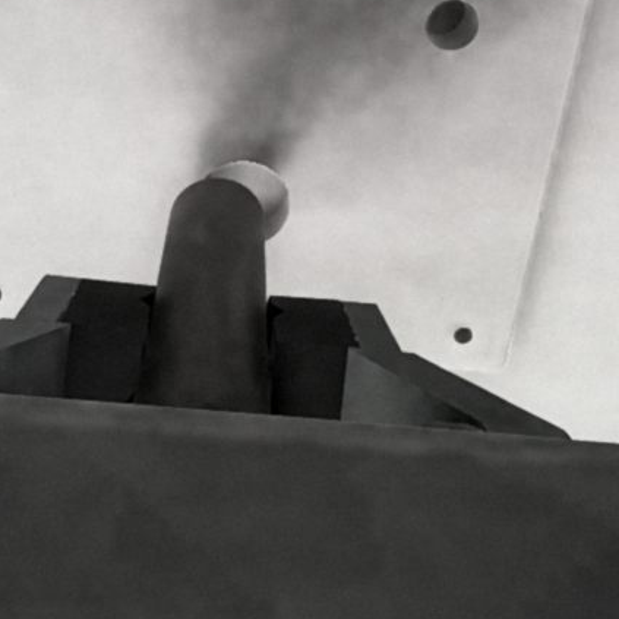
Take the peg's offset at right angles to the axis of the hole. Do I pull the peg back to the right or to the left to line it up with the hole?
right
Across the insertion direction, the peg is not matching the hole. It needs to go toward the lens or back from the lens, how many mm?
Back from the lens, 2.6 mm.
